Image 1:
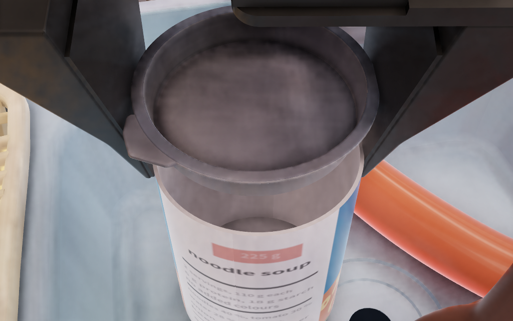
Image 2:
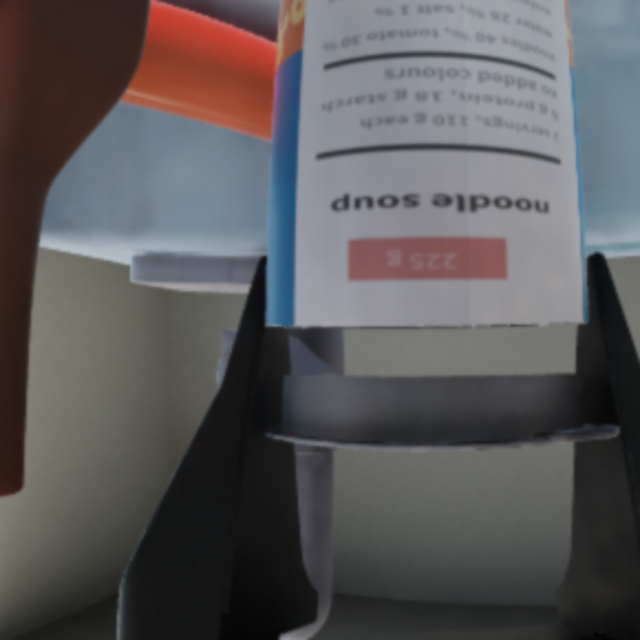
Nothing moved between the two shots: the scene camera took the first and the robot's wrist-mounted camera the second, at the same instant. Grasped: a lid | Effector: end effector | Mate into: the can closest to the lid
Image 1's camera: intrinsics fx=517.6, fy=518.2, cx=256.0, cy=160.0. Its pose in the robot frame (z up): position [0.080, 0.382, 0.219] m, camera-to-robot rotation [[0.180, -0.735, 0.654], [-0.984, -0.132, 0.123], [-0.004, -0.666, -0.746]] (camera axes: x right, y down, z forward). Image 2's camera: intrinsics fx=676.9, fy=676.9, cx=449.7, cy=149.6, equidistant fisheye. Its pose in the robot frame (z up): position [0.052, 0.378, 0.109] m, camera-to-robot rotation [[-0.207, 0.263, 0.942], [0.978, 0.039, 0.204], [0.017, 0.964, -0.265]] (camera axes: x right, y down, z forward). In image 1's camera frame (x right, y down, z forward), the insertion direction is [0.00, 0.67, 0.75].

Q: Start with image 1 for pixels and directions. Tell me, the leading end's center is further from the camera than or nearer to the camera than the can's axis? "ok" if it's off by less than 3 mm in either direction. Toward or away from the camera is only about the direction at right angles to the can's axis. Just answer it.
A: further
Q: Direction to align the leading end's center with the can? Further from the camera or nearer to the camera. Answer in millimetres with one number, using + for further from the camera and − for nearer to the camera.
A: -5.1
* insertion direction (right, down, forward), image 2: [-0.02, -0.96, 0.27]
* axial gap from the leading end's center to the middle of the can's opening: 10.4 mm
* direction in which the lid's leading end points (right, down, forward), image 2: [-0.02, -0.94, 0.35]
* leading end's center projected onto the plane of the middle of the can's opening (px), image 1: (255, 135)
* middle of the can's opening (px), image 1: (258, 147)
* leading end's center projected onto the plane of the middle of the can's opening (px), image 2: (431, 327)
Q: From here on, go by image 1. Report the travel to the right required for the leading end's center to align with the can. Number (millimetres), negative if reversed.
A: 0.8
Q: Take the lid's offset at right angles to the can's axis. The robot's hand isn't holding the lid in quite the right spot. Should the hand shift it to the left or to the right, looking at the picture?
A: It should shift it to the right.
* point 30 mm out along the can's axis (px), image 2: (429, 478)
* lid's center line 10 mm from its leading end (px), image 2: (432, 427)
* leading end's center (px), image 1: (255, 109)
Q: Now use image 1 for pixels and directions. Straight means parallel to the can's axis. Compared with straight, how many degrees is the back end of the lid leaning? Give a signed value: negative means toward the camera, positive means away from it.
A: -5.1°
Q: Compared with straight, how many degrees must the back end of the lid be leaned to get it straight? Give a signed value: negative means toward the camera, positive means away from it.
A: +5.1°
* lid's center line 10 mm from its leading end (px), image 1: (255, 84)
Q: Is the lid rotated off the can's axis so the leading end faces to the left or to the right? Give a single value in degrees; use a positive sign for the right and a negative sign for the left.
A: -0.2
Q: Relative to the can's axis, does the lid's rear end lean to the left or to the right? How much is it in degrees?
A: 0.2 degrees right
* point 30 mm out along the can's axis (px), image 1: (258, 65)
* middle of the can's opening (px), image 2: (427, 327)
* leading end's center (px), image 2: (432, 378)
